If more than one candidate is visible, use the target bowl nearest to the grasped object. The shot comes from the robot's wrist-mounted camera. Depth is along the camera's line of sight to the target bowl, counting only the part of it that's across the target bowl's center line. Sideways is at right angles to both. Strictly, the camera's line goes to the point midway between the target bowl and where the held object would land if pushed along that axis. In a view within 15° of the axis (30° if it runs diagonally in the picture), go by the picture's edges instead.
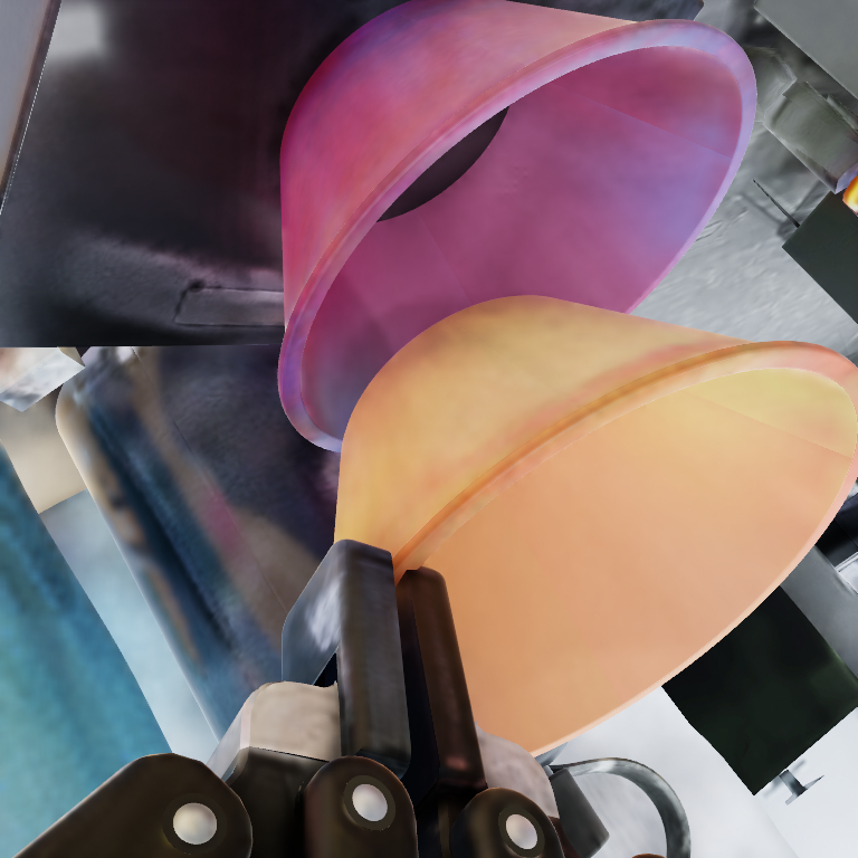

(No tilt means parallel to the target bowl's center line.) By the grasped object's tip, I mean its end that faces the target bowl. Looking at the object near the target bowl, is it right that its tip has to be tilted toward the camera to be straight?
Yes

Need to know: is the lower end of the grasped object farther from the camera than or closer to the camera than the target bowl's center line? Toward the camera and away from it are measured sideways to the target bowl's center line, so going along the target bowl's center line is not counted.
farther

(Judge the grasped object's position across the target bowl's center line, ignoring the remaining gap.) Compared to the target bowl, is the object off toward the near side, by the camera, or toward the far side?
Toward the far side, 7.8 mm.
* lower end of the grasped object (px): (469, 408)
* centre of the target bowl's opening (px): (528, 277)
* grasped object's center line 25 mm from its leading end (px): (526, 486)
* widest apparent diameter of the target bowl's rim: 539 px
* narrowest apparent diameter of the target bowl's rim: 239 px
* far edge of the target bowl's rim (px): (573, 356)
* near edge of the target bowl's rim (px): (453, 143)
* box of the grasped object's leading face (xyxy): [340, 292, 587, 507]
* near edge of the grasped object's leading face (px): (403, 339)
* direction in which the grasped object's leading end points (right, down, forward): [-0.45, -0.66, 0.60]
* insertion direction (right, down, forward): [-0.53, -0.76, 0.38]
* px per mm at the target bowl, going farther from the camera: 2.0
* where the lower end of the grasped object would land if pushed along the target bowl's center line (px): (439, 367)
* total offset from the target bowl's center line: 29.0 mm
